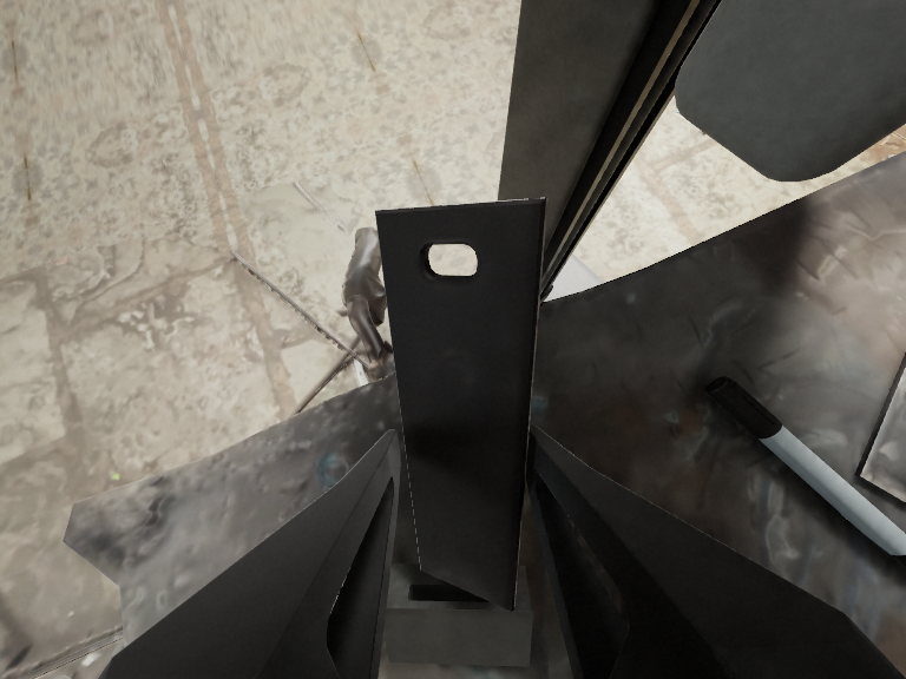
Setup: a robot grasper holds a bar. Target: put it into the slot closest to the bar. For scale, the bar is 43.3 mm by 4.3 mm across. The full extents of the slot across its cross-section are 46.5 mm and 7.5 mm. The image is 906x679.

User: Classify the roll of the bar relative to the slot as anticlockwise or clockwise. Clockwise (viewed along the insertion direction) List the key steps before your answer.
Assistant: Across its leading end, its midline runs from [421, 566] to [514, 608]
Matched to the slot, that would run from [416, 584] to [515, 587]
So it's rolled about 21° clockwise
=> Clockwise

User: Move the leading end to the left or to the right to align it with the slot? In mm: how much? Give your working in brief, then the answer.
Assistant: Leading end at [465, 586], slot at [455, 593]
Gap along the axis ≈ 23.4 mm
Pushed straight in, it lands at [466, 619]
Its miss has a component of 10.4 px to the right
Scale that way ≈ 2.08 px/mm
Offset = 10.4 / 2.08 = 5.0 mm
=> 5.0 mm left

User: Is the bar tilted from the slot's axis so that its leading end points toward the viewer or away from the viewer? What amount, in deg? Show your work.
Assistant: Leading end at [465, 586]
50 mm back along its center line: [463, 510]
If it were straight, that would be at [462, 498]
The difference has a component of 10.9 px toward the viewer
At about 2.2 px/mm, that's 10.9 / 2.2 = 5.0 mm
Its back end leans asin(5.0 / 50) = 6° that way, so its leading end points away from the viewer
=> 6 degrees away

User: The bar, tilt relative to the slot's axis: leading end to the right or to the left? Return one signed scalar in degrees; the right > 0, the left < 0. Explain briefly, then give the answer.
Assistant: Leading end at [465, 586]
50 mm back along its center line: [463, 510]
If it were straight, that would be at [462, 498]
The difference has a component of 0.5 px to the right
At about 2.65 px/mm, that's 0.5 / 2.65 = 0.2 mm
Its back end leans asin(0.2 / 50) = 0° that way
=> 0

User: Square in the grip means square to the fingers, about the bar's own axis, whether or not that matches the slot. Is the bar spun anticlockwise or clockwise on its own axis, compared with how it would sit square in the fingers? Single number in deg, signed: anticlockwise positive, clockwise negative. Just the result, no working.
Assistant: -25

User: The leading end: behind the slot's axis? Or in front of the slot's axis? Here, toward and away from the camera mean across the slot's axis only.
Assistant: In front

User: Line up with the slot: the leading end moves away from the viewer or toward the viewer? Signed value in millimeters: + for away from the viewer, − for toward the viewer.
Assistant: +11.7
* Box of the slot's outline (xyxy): [407, 584, 503, 602]
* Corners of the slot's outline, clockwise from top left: [409, 584], [501, 585], [503, 602], [407, 600]
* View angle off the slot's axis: 31 degrees
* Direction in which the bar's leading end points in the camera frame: [0.03, 0.90, 0.44]
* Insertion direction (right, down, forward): [0.04, 0.94, 0.35]
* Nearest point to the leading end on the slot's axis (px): [453, 560]
